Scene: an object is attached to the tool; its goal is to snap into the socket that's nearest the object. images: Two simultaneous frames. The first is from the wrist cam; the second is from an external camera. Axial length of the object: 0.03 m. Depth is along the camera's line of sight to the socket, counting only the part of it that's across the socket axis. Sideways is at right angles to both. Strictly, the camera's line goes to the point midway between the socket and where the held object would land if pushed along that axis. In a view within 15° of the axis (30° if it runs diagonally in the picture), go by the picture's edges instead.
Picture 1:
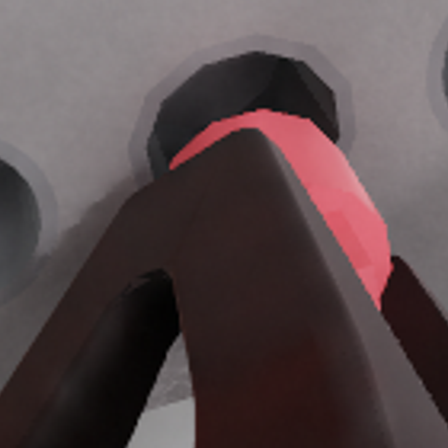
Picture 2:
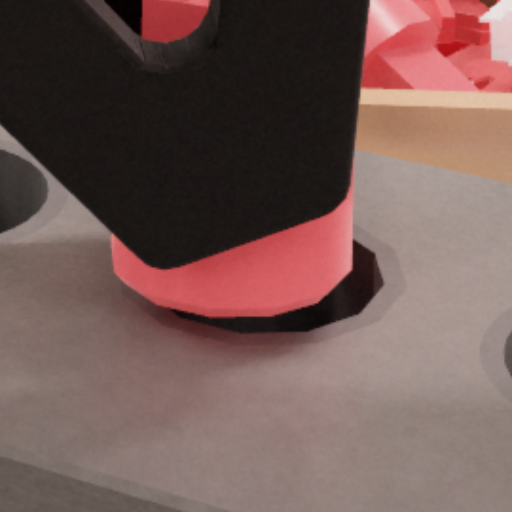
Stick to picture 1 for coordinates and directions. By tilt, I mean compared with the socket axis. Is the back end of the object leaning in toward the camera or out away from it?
toward

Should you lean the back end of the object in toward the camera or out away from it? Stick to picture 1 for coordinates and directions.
away

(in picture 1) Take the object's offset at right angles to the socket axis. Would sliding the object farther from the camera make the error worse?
Yes

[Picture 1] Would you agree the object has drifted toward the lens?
No

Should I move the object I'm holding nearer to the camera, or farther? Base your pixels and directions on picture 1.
I should move it nearer.
